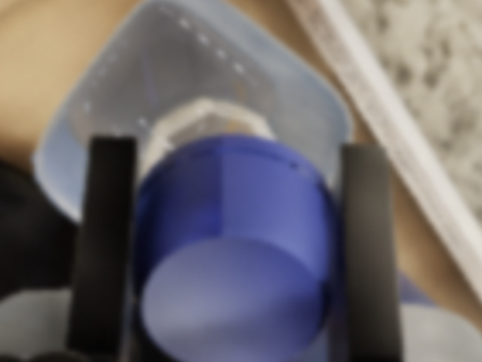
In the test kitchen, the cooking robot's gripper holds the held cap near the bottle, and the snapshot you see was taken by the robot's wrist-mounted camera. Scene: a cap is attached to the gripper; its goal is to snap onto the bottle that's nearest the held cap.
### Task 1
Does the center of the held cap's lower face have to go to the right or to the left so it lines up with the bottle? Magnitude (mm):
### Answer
right, 1 mm
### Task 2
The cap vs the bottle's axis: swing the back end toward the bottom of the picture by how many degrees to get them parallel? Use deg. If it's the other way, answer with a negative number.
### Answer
-25.7
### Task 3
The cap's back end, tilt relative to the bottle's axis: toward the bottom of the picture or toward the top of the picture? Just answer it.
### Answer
down
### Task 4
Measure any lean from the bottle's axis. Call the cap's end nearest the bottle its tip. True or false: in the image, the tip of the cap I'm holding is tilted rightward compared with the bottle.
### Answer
True
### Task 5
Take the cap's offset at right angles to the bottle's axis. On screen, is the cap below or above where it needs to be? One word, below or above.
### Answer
below
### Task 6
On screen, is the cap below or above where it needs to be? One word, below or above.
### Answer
below
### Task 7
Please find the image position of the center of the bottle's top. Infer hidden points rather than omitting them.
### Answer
(218, 177)
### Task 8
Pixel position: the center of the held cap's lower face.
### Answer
(233, 217)
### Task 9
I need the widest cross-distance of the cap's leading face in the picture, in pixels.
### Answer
203 px
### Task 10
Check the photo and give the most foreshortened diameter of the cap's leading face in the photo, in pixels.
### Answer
165 px
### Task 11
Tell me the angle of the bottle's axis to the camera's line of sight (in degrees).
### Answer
10.0°
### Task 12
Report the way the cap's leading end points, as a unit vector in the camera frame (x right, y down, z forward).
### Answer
[0.01, -0.55, 0.83]
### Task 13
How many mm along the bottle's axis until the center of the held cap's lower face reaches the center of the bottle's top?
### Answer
Unclear when looking along the axis: probably 11 to 31 mm. A side view would settle it.
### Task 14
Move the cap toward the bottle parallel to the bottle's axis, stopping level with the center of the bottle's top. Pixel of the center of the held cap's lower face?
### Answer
(215, 192)
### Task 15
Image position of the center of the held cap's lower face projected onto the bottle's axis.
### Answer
(237, 200)
